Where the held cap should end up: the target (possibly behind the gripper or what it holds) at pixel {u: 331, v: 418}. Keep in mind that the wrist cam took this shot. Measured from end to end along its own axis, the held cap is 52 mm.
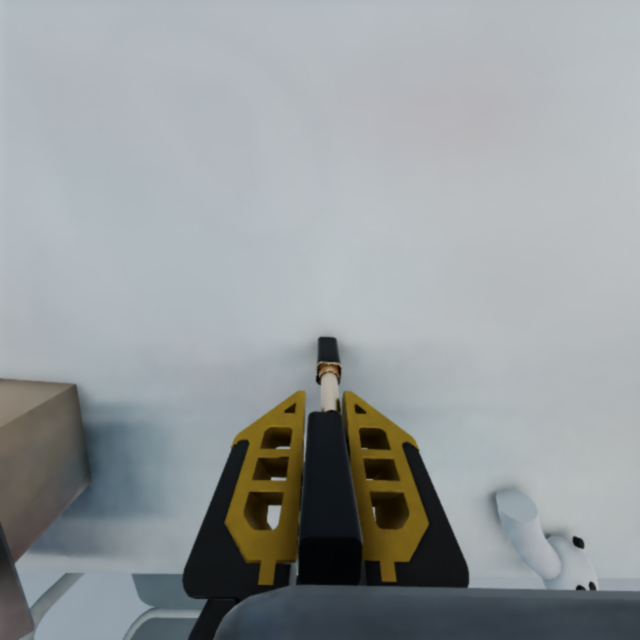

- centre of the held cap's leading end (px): (324, 427)
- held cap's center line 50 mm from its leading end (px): (329, 554)
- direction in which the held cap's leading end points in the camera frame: [-0.01, -0.15, 0.99]
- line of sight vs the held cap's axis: 33°
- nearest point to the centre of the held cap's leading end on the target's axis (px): (331, 420)
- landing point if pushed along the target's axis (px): (324, 425)
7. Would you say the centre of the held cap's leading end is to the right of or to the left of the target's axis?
left
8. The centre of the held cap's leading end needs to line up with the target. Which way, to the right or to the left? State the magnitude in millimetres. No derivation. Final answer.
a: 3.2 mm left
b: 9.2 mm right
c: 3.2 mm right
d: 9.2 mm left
c
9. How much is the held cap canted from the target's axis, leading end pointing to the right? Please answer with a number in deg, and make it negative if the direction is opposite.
-1
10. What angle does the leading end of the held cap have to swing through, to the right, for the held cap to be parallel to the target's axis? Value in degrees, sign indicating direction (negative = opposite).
+1
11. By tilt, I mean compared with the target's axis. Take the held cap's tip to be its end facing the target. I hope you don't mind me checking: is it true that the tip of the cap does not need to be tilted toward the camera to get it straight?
No
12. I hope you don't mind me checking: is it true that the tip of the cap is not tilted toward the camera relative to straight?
Yes
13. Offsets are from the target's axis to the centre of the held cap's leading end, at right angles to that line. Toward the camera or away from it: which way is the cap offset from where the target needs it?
Away
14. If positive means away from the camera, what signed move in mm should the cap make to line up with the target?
-3.3 mm
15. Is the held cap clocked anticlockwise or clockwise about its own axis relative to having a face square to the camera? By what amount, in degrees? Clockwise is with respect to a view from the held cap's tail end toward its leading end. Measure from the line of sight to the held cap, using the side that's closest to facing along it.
clockwise, 4°
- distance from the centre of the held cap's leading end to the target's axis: 4.6 mm
